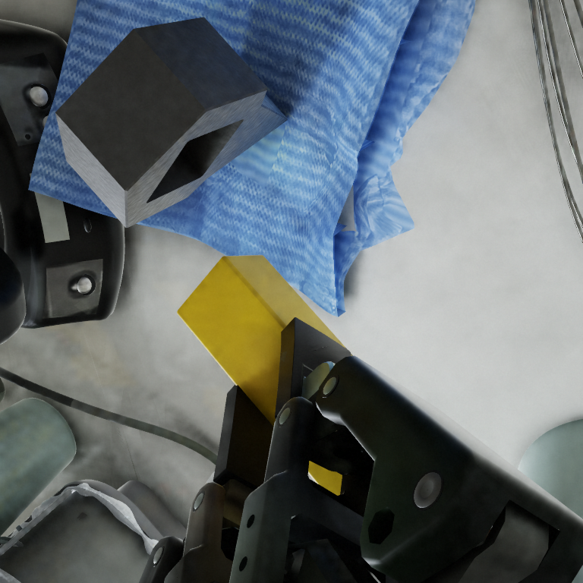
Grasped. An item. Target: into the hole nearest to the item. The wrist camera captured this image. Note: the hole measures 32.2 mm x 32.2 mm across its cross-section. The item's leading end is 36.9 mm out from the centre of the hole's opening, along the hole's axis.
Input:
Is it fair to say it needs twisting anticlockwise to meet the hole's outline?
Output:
Yes
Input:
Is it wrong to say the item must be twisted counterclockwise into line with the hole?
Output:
No
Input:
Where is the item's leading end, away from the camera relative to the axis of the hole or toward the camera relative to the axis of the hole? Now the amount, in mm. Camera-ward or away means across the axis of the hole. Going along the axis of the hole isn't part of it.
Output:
toward, 0.7 mm
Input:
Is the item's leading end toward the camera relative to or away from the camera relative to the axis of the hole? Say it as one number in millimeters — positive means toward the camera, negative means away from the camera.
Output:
+0.7
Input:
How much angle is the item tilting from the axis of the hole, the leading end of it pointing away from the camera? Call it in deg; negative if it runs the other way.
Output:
+14
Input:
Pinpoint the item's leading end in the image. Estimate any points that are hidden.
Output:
(220, 281)
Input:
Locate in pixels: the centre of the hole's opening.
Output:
(195, 160)
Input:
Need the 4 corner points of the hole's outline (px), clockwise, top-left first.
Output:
(187, 141), (245, 118), (201, 176), (145, 204)
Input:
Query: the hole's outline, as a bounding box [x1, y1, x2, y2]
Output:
[145, 118, 245, 204]
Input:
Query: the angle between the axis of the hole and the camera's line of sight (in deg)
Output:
75 deg
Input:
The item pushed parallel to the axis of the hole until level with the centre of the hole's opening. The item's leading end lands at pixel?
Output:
(148, 201)
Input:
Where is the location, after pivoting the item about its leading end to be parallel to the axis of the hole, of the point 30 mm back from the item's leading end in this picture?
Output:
(278, 347)
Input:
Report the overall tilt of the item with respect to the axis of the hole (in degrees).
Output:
14 deg
